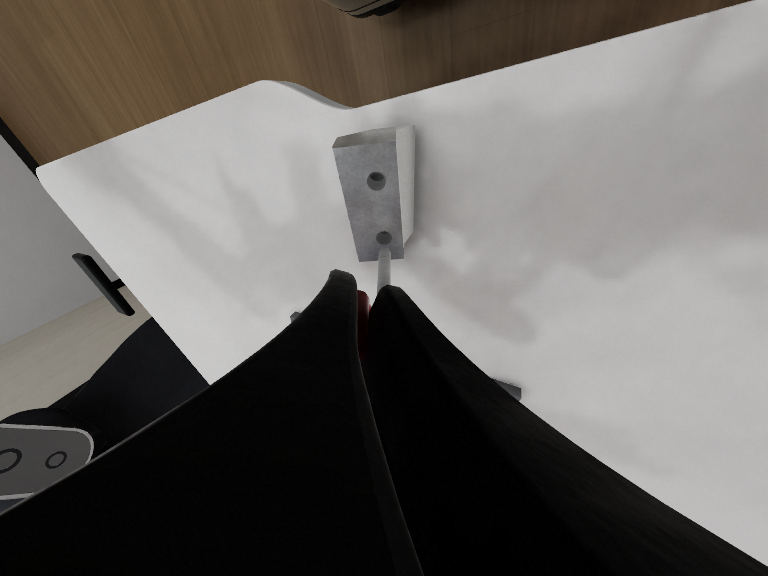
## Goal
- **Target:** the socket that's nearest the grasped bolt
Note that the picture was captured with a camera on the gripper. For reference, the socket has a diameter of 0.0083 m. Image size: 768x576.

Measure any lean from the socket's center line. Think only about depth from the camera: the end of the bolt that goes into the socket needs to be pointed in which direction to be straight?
Away from the camera
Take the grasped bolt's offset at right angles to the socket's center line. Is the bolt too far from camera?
Yes
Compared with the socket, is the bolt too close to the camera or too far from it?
Too far
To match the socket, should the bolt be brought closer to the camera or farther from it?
Closer
